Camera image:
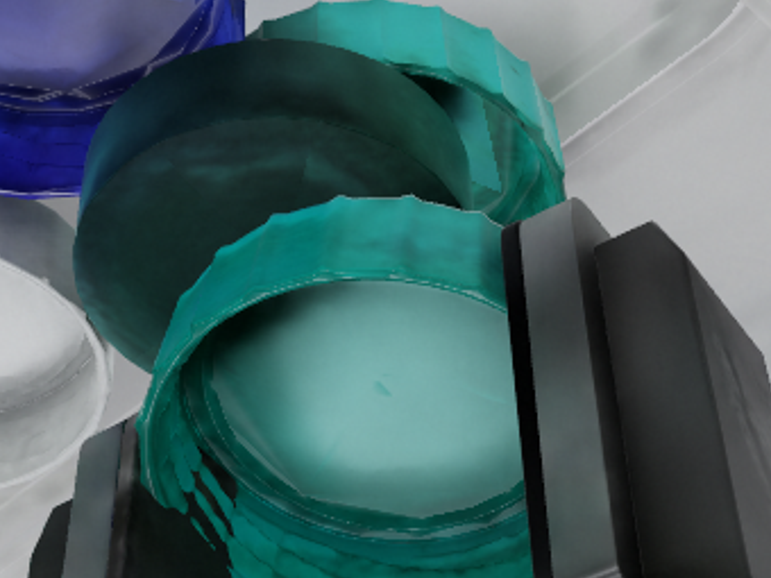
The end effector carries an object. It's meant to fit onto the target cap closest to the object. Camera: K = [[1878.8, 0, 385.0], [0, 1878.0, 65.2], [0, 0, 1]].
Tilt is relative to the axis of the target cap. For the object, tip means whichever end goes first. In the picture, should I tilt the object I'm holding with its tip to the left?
Yes

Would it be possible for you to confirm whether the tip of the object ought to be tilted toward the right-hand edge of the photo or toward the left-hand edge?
It ought to be tilted toward the left-hand edge.

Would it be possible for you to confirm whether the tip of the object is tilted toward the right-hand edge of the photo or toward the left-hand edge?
It is tilted toward the right-hand edge.

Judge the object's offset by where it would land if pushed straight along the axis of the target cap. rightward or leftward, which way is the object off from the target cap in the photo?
rightward

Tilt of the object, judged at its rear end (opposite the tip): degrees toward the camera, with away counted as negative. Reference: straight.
8°

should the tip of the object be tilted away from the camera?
no
